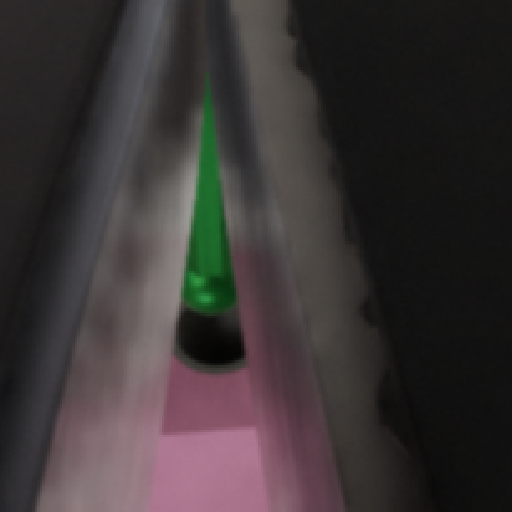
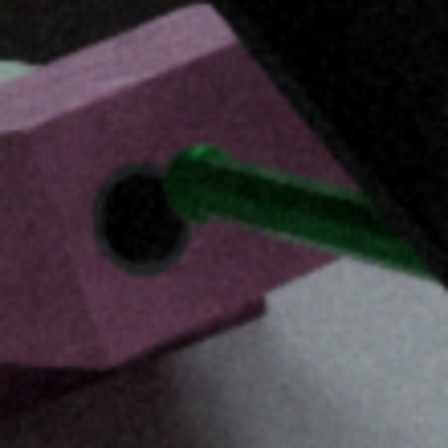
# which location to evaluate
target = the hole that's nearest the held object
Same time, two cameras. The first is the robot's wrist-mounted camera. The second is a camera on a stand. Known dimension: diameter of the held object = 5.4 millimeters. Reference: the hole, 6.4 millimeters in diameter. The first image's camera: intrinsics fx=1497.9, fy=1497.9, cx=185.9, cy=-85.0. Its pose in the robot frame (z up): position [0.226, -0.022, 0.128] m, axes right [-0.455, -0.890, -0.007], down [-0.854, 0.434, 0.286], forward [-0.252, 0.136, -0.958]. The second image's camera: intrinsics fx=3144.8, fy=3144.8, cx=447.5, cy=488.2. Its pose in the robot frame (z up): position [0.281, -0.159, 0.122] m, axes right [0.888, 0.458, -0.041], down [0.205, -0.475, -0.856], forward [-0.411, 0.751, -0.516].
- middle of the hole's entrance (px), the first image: [216, 330]
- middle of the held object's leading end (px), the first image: [212, 304]
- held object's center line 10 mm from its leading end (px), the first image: [208, 196]
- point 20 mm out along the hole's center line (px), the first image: [209, 150]
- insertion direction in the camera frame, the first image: [0.04, 0.80, 0.60]
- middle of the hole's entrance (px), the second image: [143, 219]
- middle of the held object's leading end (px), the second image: [182, 178]
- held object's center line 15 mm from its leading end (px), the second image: [304, 211]
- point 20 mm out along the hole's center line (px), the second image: [291, 216]
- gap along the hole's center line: 6.7 mm
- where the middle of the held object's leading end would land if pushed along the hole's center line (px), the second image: [134, 180]
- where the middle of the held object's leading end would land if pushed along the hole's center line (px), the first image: [214, 361]

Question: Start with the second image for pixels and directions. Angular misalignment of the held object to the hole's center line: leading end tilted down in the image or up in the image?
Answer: up

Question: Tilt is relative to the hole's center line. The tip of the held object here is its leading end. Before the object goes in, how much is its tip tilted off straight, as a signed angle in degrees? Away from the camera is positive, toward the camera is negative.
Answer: -2°

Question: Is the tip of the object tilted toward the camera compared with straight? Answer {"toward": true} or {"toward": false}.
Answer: {"toward": true}

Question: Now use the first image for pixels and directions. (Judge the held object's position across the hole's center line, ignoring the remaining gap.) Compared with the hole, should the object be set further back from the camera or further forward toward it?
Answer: Further back

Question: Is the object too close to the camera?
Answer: Yes.

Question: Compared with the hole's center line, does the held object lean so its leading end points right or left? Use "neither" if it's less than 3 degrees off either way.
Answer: neither
